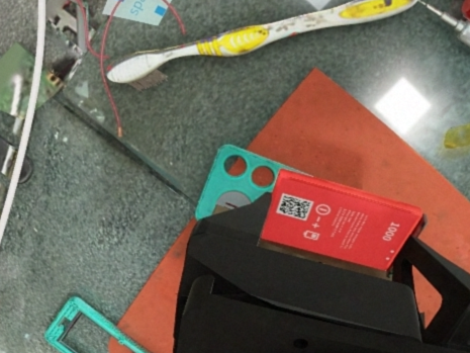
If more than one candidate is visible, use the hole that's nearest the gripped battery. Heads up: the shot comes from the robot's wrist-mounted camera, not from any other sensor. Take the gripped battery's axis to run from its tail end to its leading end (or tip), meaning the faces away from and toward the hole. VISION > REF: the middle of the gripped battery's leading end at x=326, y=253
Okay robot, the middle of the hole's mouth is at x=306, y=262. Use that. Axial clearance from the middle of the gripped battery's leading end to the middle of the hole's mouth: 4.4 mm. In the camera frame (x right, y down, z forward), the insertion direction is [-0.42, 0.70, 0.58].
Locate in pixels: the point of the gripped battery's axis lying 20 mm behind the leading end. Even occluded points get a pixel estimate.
x=339, y=227
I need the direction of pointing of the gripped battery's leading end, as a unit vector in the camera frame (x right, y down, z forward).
[-0.30, 0.65, 0.70]
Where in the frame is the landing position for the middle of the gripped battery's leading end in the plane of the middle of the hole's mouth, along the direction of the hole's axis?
x=322, y=259
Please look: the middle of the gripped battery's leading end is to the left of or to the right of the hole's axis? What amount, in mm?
Right, 6.5 mm
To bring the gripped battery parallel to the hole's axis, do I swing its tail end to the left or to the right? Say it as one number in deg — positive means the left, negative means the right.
-4
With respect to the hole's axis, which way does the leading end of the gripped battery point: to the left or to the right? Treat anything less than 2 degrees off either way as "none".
Right
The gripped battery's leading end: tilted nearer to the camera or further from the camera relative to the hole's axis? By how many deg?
Further, 9 degrees
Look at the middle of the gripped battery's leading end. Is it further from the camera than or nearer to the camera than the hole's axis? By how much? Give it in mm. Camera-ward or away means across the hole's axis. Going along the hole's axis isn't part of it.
Further, 8.2 mm
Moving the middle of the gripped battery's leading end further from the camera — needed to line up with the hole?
No
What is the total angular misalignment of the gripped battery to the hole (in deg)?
10 degrees
